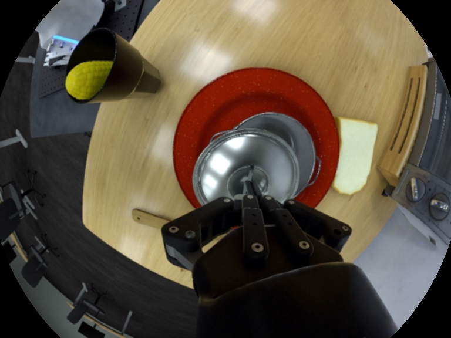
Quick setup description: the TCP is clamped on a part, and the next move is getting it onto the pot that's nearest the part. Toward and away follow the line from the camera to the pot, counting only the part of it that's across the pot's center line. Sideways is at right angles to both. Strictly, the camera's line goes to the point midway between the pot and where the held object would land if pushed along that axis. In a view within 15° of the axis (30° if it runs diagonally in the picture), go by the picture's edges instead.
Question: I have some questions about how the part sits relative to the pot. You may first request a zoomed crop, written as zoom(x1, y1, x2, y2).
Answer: zoom(100, 50, 350, 300)
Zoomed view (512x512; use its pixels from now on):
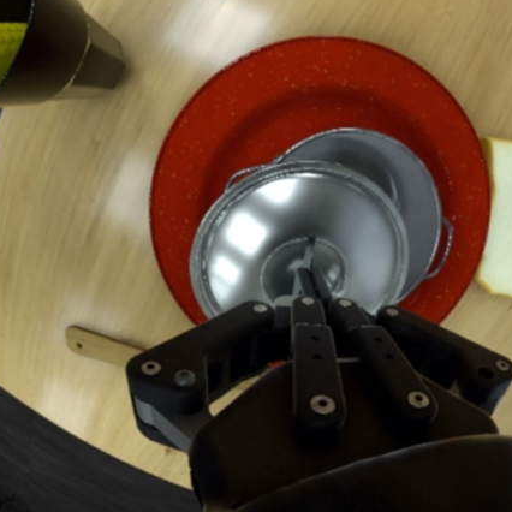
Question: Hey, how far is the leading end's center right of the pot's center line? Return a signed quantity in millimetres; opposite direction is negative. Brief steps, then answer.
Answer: Leading end at (302, 270), pot at (351, 234)
Gap along the axis ≈ 11.3 mm
Pushed straight on, it lands at (300, 262)
Its miss has a component of 58.3 px left
Scale that way ≈ 1.73 px/mm
Offset = 58.3 / 1.73 = 33.7 mm
=> -33.7
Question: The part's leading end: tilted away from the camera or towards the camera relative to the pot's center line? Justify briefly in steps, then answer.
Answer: If it were straight, the part would be seen about 24° from end-on
It's seen about 30° from end-on
Its rear end leans 30 - 24 = 6° away from the camera, so its leading end points towards the camera
=> Towards
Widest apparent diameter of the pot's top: 203 px
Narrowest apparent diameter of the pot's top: 190 px
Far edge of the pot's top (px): (387, 312)
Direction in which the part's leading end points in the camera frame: [-0.01, -0.41, 0.91]
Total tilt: 6 degrees
